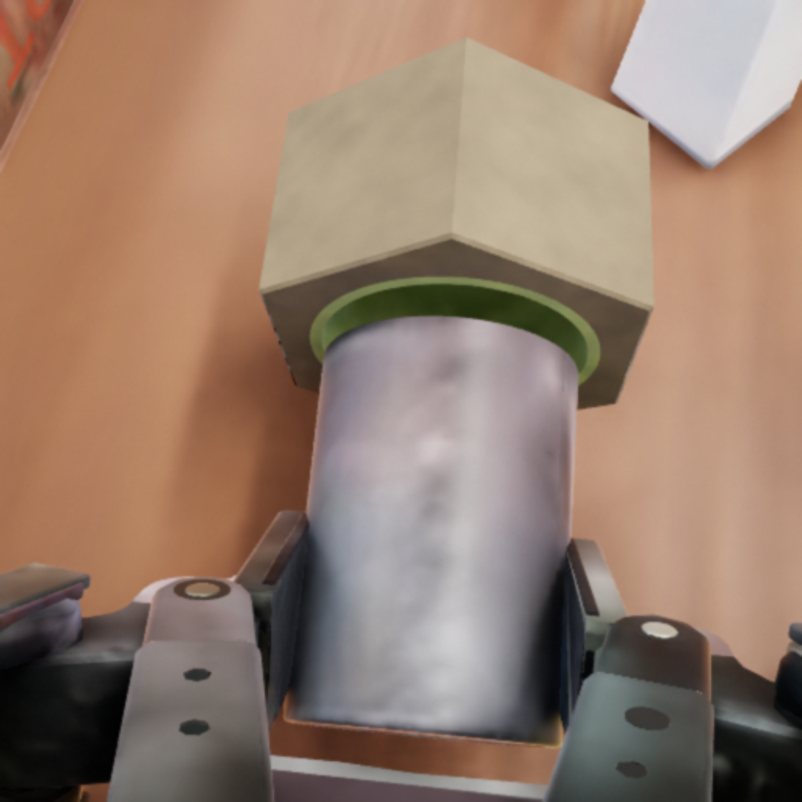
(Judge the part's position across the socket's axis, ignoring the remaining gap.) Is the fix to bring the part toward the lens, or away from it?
Toward the lens, 3 mm.
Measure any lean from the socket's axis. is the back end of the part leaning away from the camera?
yes
